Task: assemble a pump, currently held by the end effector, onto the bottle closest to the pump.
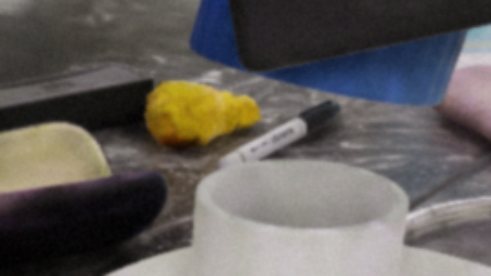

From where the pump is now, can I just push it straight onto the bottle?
Not yet. Swing the pump's tail end 11 deg to the left and 9 deg nearer to the camera, pivoting on its bottom. Move the pump 1.8 mm further from the camera. Then push it straight on.

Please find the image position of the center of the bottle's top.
(299, 192)

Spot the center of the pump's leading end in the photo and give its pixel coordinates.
(310, 75)

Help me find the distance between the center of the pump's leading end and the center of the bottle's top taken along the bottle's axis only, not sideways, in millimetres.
15.7 mm

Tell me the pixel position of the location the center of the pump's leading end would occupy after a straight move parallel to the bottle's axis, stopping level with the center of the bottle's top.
(297, 197)

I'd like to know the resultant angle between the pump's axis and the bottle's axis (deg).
14 deg
